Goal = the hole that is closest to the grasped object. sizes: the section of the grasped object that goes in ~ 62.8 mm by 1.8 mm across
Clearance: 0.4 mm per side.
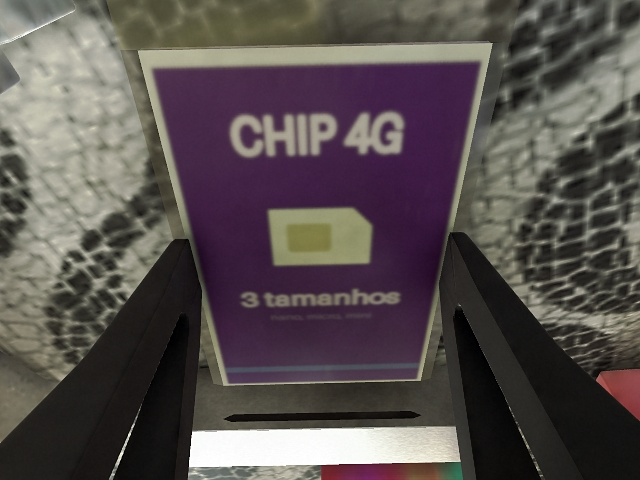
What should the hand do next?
It's lined up and straight, so slide it straight in.
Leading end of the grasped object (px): (322, 380)
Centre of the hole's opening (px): (322, 416)
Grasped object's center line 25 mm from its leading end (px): (321, 322)
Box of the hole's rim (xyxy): [222, 411, 421, 421]
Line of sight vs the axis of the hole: 29°
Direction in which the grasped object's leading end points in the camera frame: [0.01, 0.79, 0.61]
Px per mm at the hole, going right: 3.1
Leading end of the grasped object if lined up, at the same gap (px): (321, 379)
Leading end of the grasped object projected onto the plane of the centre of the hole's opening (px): (323, 417)
